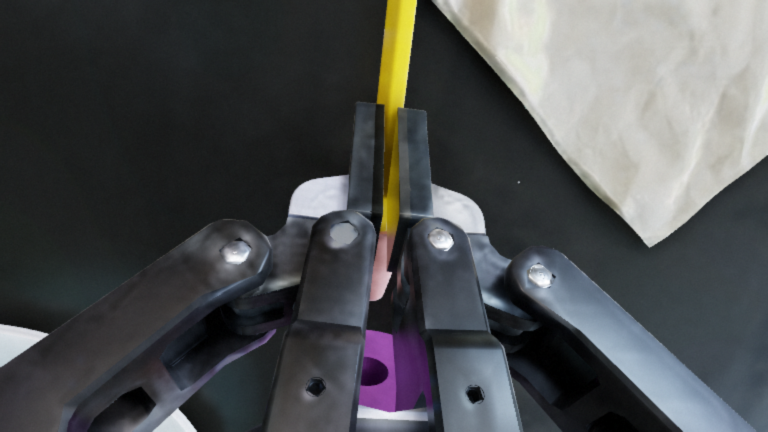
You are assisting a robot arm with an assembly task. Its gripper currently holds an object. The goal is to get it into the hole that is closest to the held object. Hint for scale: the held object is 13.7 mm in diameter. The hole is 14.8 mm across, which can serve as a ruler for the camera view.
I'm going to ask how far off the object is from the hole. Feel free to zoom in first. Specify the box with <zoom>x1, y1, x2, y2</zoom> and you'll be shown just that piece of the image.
<zoom>280, 240, 460, 420</zoom>
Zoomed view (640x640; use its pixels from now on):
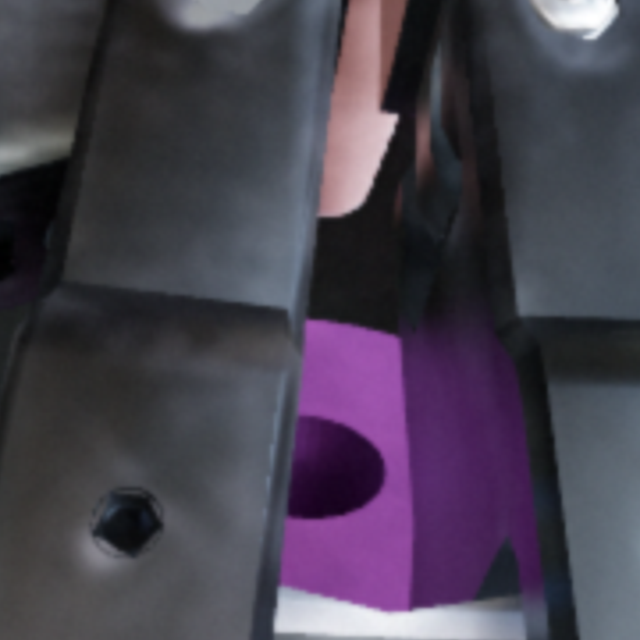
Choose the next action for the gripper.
Shift the object 1.6 mm to the right. Then push it straight in.
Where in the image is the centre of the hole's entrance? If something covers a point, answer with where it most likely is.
[302, 464]
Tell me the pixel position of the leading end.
[313, 204]
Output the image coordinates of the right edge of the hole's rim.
[386, 473]
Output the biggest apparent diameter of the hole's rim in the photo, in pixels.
168 px
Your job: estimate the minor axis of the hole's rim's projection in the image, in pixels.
103 px
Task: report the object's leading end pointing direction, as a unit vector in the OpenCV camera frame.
[-0.11, 0.95, 0.30]
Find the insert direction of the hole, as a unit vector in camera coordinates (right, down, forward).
[-0.11, 0.95, 0.28]
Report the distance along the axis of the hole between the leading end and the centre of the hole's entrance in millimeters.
25.1 mm
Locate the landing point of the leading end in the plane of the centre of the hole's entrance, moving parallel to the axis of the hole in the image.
[284, 461]
